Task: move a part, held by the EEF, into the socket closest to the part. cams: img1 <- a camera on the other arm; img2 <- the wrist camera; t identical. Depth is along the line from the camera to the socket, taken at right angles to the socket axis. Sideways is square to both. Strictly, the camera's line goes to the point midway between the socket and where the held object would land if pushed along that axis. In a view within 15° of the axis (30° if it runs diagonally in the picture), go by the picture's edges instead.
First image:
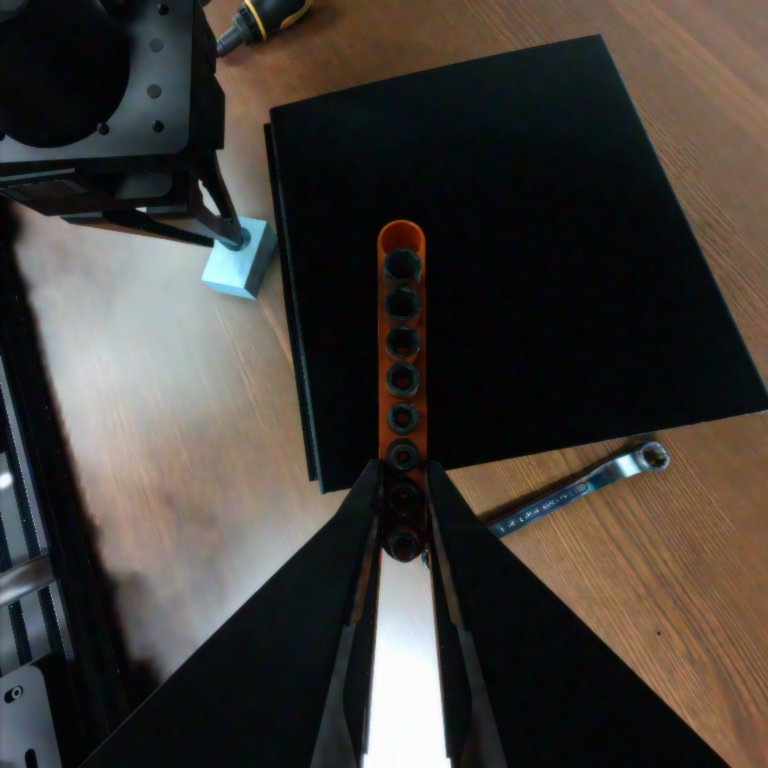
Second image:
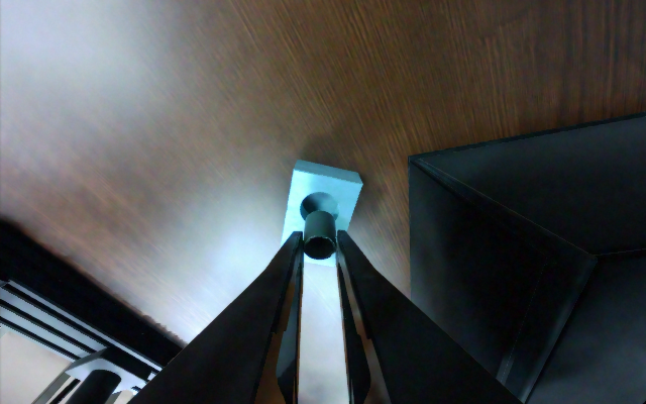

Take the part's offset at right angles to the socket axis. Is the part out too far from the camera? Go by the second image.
Yes
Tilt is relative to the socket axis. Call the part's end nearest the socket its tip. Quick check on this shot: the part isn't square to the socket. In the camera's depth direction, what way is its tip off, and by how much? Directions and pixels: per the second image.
Toward the camera, 6°
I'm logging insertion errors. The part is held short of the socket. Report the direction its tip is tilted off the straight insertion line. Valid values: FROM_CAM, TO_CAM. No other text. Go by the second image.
TO_CAM
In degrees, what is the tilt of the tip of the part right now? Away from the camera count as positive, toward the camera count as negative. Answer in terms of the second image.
-6°
